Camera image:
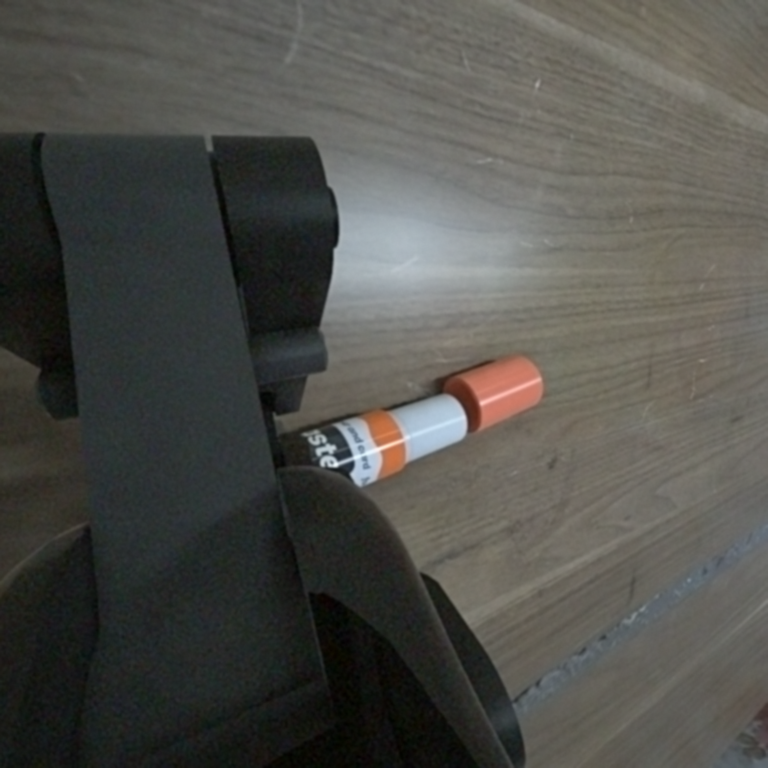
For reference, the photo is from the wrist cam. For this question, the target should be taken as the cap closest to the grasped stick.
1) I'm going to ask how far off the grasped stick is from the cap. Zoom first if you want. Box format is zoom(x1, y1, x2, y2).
zoom(300, 300, 530, 530)
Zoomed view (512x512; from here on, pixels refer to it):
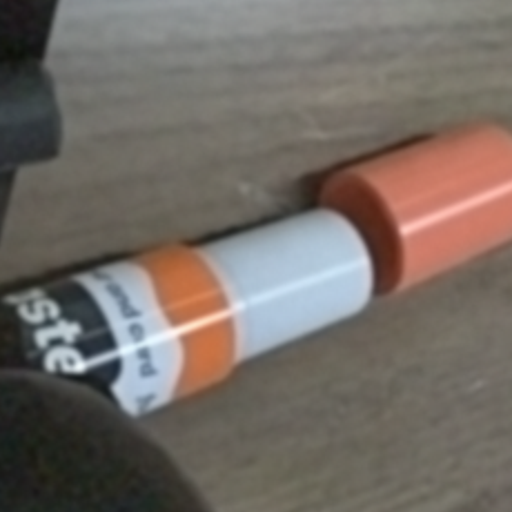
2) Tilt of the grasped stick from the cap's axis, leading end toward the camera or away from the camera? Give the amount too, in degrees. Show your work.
If it were straight, the grasped stick would be seen about 59° from end-on
It's seen about 51° from end-on
Its tail end leans 59 - 51 = 8° toward the camera, so its leading end points away from the camera
Answer: away, 8°
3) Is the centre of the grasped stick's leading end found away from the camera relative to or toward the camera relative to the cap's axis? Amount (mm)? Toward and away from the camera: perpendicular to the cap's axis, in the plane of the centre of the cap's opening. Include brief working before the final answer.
Leading end at [332, 261], cap at [358, 235]
Gap along the axis ≈ 6.0 mm
Pushed straight in, it lands at [357, 251]
Its miss has a component of 7.2 px away from the camera
Scale that way ≈ 2.91 px/mm
Offset = 7.2 / 2.91 = 2.5 mm
Answer: away, 2.5 mm
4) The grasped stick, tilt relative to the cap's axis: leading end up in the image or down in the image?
down
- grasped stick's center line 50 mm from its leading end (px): [100, 347]
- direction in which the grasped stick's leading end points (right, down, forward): [0.83, -0.23, 0.51]
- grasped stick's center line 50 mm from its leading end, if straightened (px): [92, 361]
